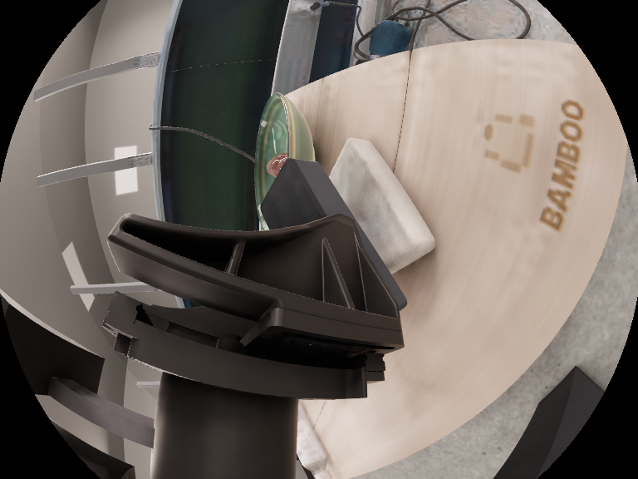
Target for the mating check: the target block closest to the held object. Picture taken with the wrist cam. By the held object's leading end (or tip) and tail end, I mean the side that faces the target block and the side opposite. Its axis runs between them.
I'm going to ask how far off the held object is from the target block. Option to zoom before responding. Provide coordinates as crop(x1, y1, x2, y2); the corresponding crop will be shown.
crop(200, 50, 500, 350)
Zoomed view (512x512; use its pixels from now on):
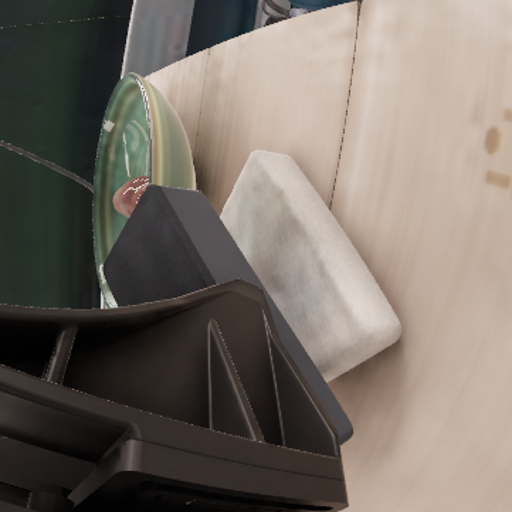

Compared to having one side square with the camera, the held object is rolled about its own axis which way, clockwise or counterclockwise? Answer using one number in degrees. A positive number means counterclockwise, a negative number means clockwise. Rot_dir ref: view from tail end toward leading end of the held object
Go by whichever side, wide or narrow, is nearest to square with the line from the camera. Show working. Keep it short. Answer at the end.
Across its leading end, its midline runs from (169, 228) to (303, 462)
Square to the camera, that would run from (203, 194) to (253, 469)
So it's rolled about 27° counterclockwise
Answer: 27

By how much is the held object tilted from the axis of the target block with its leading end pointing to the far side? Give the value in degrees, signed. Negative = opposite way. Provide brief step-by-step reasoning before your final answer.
If it were straight, the held object would be seen about 61° from end-on
It's seen about 45° from end-on
Its tail end leans 61 - 45 = 16° to the near side, so its leading end points to the far side
Answer: 16

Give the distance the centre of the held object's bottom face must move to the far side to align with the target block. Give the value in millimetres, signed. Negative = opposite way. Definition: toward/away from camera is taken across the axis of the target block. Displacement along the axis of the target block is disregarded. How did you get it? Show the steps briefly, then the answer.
Leading end at (229, 331), target block at (265, 274)
Gap along the axis ≈ 18.8 mm
Pushed straight on, it lands at (266, 328)
Its miss has a component of 2.4 px to the far side
Scale that way ≈ 1.29 px/mm
Offset = 2.4 / 1.29 = 1.9 mm
Answer: -1.9

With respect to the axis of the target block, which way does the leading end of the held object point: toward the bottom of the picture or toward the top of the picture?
up
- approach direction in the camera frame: [0.90, -0.07, 0.42]
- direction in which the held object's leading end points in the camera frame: [0.75, -0.11, 0.65]
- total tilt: 16 degrees
